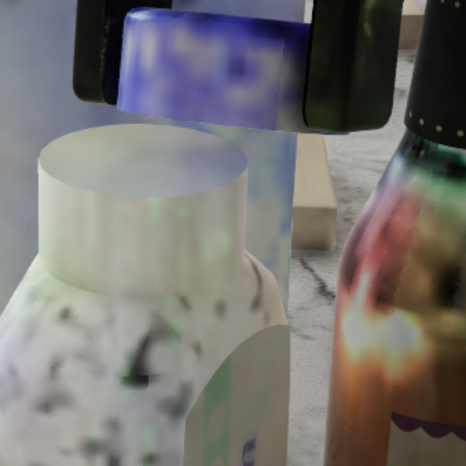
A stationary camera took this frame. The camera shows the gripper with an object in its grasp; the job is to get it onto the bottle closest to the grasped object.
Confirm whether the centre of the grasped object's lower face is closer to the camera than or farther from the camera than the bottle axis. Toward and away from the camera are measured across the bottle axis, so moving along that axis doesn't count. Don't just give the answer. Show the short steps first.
Bottom at x=233, y=123, bottle at x=142, y=158
Gap along the axis ≈ 8.7 mm
Pushed straight on, it lands at x=230, y=171
Its miss has a component of 9.9 px closer to the camera
Scale that way ≈ 2.11 px/mm
Offset = 9.9 / 2.11 = 4.7 mm
=> closer
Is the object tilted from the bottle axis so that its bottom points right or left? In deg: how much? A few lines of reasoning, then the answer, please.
Bottom at x=233, y=123
10 mm back along its center line: x=239, y=63
If it were straight, that would be at x=236, y=65
The difference has a component of 3.7 px right
At about 6.04 px/mm, that's 3.7 / 6.04 = 0.6 mm
Its upper end leans asin(0.6 / 10) = 3° that way, so its bottom points left
=> 3 deg left
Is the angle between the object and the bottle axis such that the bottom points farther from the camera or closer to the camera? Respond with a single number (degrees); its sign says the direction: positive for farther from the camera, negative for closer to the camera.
-18
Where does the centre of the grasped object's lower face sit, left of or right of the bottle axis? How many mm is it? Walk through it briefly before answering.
Bottom at x=233, y=123, bottle at x=142, y=158
Gap along the axis ≈ 8.7 mm
Pushed straight on, it lands at x=230, y=171
Its miss has a component of 88.4 px right
Scale that way ≈ 5.89 px/mm
Offset = 88.4 / 5.89 = 15.0 mm
=> 15.0 mm right
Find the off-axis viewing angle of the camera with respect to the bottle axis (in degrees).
69
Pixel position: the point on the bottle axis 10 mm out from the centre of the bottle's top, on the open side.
x=144, y=102
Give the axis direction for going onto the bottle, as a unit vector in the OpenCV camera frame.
[-0.03, 0.91, 0.41]
